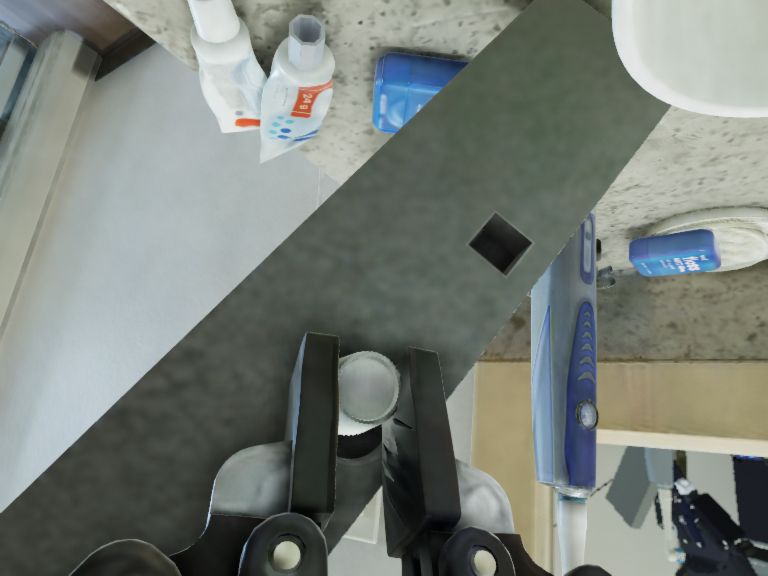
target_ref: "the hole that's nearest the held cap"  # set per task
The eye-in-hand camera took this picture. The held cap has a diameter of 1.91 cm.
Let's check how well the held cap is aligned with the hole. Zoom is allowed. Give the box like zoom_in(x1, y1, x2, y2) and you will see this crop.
zoom_in(240, 300, 440, 500)
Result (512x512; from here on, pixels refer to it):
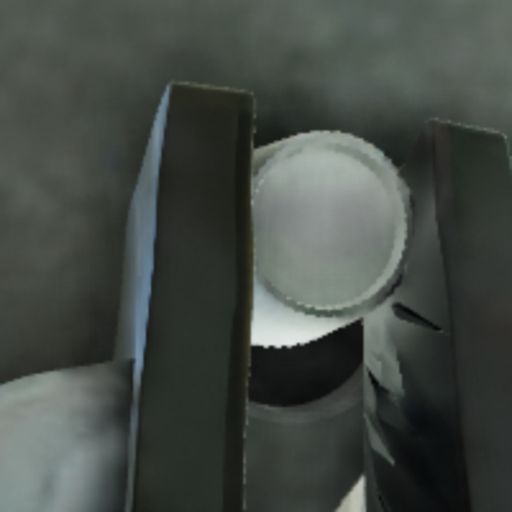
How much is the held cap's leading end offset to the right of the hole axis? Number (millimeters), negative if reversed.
-2.0
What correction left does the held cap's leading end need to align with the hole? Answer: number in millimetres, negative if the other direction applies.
-2.0
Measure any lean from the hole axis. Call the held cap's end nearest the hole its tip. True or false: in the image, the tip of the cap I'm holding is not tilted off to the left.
False
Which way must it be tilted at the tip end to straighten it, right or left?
right
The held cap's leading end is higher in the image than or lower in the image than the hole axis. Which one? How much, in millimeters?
5.5 mm higher
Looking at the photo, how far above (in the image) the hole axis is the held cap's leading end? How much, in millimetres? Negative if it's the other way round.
5.5
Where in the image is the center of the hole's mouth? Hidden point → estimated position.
(296, 304)
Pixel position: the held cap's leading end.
(278, 244)
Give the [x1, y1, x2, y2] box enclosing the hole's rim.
[193, 200, 397, 412]
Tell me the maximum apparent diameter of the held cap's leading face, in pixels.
201
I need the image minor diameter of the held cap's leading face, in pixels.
192
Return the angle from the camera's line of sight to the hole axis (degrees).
6
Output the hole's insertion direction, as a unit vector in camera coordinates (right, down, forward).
[-0.15, 0.29, 0.95]
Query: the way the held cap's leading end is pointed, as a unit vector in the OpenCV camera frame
[-0.28, 0.27, 0.92]
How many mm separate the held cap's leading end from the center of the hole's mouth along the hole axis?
Unclear when looking along the axis: probably 0 to 11 mm. A side view would settle it.
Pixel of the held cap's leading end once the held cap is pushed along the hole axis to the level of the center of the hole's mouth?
(277, 245)
